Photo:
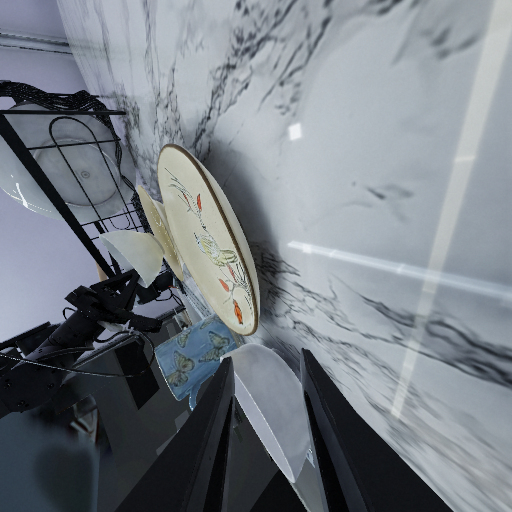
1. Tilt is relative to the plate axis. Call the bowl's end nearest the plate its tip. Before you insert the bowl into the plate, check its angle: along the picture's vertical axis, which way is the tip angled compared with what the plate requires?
Up
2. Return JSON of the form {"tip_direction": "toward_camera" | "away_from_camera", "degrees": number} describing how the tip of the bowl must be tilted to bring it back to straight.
{"tip_direction": "toward_camera", "degrees": 12}
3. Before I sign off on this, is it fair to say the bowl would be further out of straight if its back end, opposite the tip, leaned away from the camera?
No
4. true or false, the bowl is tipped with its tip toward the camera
false
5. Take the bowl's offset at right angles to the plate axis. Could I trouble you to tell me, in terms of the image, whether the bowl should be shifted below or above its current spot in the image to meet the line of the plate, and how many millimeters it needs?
Above, 10.0 mm
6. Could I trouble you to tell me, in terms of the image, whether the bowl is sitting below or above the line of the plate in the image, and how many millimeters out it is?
Below, 10.0 mm
